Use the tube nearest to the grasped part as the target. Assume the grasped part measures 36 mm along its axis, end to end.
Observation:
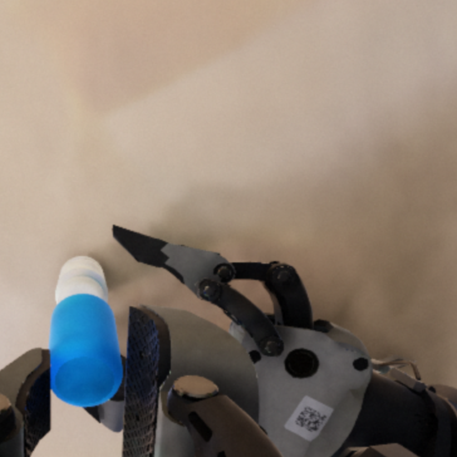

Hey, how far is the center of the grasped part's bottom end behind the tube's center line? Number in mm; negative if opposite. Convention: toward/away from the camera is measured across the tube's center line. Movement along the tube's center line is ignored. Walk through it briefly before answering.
Leading end at [82, 321], tube at [81, 305]
Gap along the axis ≈ 25.4 mm
Pushed straight on, it lands at [82, 303]
Its miss has a component of 1.2 px toward the viewer
Scale that way ≈ 2.15 px/mm
Offset = 1.2 / 2.15 = 0.6 mm
So: -0.6
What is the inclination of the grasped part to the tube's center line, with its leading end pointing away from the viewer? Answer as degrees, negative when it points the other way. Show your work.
Leading end at [82, 321]
30 mm back along its center line: [84, 369]
If it were straight, that would be at [82, 351]
The difference has a component of 18.8 px away from the viewer
At about 2.92 px/mm, that's 18.8 / 2.92 = 6.4 mm
Its back end leans asin(6.4 / 30) = 12° that way, so its leading end points toward the viewer
So: -12
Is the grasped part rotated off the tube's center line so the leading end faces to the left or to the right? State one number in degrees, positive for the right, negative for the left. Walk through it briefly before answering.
Leading end at [82, 321]
30 mm back along its center line: [84, 369]
If it were straight, that would be at [82, 351]
The difference has a component of 1.2 px to the right
At about 3.16 px/mm, that's 1.2 / 3.16 = 0.4 mm
Its back end leans asin(0.4 / 30) = 1° that way, so its leading end points to the left
So: -1
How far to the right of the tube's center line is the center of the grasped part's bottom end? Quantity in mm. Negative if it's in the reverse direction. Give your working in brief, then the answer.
Leading end at [82, 321], tube at [81, 305]
Gap along the axis ≈ 25.4 mm
Pushed straight on, it lands at [82, 303]
Its miss has a component of 0.7 px to the right
Scale that way ≈ 2.24 px/mm
Offset = 0.7 / 2.24 = 0.3 mm
So: +0.3
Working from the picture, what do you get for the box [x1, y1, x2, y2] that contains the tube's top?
[57, 281, 106, 328]
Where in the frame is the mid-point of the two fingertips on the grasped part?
[87, 364]
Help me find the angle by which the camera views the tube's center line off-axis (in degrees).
16 degrees
